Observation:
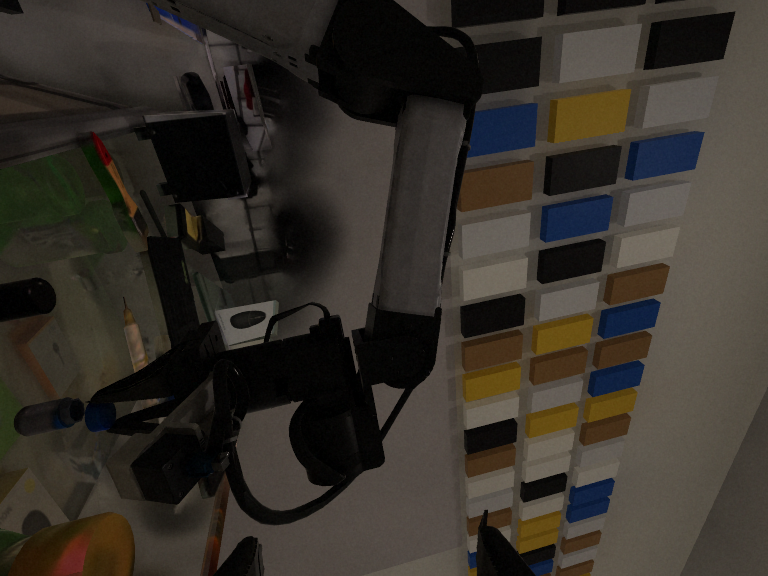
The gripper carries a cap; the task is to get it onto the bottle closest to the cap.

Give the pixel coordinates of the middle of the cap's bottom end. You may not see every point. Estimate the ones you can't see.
(95, 416)

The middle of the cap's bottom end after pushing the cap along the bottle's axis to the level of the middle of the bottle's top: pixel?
(73, 420)

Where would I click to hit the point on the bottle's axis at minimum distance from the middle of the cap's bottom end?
(98, 405)

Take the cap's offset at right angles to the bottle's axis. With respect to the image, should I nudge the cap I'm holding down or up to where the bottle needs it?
up

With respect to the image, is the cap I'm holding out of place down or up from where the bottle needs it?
down

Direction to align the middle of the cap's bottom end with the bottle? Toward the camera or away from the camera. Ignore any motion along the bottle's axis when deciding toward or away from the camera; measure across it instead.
Away

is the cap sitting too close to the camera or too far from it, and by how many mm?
too close to the camera, 5.2 mm

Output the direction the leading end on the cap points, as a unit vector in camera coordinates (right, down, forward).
[-0.98, 0.18, -0.12]

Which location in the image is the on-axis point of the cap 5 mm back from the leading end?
(101, 414)

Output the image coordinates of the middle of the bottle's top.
(76, 410)

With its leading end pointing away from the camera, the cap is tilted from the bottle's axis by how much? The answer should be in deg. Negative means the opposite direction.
0

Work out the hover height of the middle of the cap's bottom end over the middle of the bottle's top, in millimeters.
16.8 mm

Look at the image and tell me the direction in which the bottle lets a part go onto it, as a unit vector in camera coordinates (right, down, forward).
[-0.97, 0.20, -0.12]

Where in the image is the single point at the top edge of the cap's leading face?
(93, 400)

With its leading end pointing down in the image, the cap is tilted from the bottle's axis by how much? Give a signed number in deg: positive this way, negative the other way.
-1
